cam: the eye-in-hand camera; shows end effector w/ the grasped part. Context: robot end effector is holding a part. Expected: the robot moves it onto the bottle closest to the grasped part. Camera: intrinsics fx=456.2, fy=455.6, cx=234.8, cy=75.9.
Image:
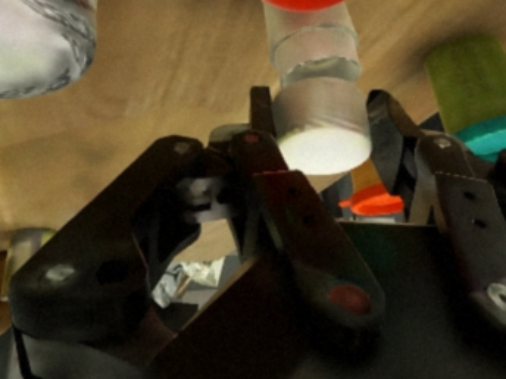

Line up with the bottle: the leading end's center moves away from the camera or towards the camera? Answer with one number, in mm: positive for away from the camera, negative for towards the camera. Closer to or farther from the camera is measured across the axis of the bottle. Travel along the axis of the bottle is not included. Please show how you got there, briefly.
Leading end at (317, 105), bottle at (320, 79)
Gap along the axis ≈ 8.5 mm
Pushed straight on, it lands at (313, 84)
Its miss has a component of 3.7 px away from the camera
Scale that way ≈ 1.32 px/mm
Offset = 3.7 / 1.32 = 2.8 mm
=> -2.8

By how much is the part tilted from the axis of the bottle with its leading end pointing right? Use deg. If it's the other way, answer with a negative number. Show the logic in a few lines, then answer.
Leading end at (317, 105)
20 mm back along its center line: (323, 154)
If it were straight, that would be at (328, 157)
The difference has a component of 4.8 px left
At about 3.04 px/mm, that's 4.8 / 3.04 = 1.6 mm
Its tail end leans asin(1.6 / 20) = 5° that way, so its leading end points right
=> 5

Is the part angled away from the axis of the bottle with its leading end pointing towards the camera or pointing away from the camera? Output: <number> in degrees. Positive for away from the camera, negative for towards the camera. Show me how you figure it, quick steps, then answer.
Leading end at (317, 105)
20 mm back along its center line: (323, 154)
If it were straight, that would be at (328, 157)
The difference has a component of 3.1 px towards the camera
At about 1.03 px/mm, that's 3.1 / 1.03 = 3.0 mm
Its tail end leans asin(3.0 / 20) = 9° that way, so its leading end points away from the camera
=> 9

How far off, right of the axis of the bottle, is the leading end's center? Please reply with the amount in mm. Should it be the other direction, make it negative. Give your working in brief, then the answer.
Leading end at (317, 105), bottle at (320, 79)
Gap along the axis ≈ 8.5 mm
Pushed straight on, it lands at (313, 84)
Its miss has a component of 8.0 px left
Scale that way ≈ 2.78 px/mm
Offset = 8.0 / 2.78 = 2.9 mm
=> -2.9
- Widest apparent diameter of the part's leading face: 93 px
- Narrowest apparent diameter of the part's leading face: 52 px
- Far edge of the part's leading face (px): (322, 129)
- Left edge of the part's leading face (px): (272, 111)
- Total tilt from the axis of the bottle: 10 degrees
